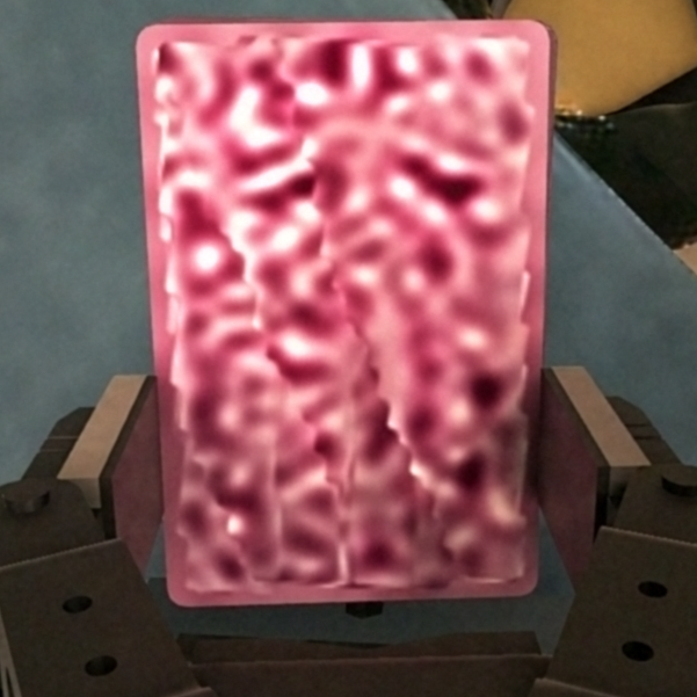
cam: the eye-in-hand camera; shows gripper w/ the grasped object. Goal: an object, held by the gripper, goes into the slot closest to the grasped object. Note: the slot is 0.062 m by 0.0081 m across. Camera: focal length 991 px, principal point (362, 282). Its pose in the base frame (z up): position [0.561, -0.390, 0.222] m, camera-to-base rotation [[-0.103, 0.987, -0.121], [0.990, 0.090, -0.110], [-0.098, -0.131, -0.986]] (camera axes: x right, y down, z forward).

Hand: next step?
Roll the object 7.9° clockwise, as seen from its back end. Then guide it straight in.
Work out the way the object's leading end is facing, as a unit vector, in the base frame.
[0.94, 0.07, -0.32]
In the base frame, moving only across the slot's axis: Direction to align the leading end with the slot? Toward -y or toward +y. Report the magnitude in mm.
+y, 0.2 mm
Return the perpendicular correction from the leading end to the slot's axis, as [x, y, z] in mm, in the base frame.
[0.2, 0.2, 0.6]
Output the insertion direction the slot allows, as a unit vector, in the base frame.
[0.94, 0.07, -0.33]
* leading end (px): (352, 594)
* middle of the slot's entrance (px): (354, 655)
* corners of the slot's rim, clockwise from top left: (177, 632), (542, 651), (546, 680), (163, 659)
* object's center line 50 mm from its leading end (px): (352, 294)
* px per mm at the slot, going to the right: 6.1
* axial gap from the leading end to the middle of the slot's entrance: 10.7 mm
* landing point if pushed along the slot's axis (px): (353, 653)
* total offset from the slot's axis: 0.7 mm
